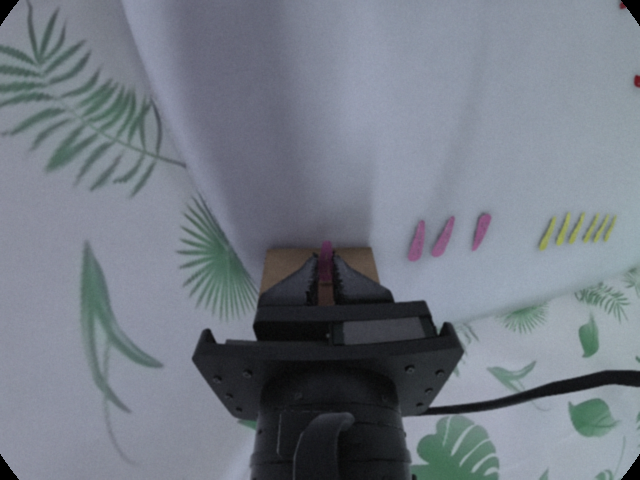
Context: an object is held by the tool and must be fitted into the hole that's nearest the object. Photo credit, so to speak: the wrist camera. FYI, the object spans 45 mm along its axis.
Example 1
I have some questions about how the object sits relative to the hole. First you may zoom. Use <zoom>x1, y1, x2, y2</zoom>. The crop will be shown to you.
<zoom>280, 210, 380, 310</zoom>
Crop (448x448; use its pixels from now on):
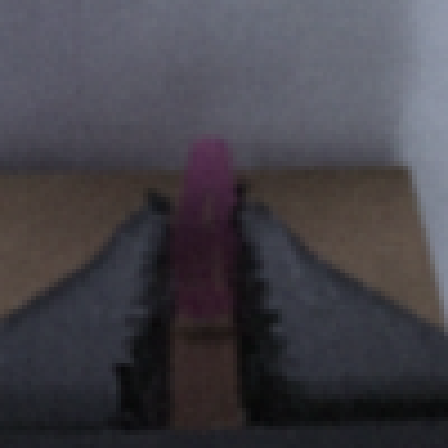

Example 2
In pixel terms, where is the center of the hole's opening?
(201, 335)

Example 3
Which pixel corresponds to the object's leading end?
(202, 317)

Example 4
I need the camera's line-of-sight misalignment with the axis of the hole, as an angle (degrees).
40.3°

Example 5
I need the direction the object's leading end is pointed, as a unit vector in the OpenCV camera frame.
[-0.01, 0.64, 0.77]

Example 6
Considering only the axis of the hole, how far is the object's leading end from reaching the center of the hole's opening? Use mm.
2.0 mm

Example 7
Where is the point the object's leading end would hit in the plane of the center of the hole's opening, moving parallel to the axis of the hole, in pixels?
(202, 325)

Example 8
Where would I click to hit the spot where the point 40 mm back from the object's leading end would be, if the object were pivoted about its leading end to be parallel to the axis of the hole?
(203, 131)

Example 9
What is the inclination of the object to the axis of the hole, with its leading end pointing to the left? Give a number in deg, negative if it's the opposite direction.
1.3

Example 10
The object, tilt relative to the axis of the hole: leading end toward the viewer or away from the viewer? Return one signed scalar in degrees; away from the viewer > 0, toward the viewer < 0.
10.4
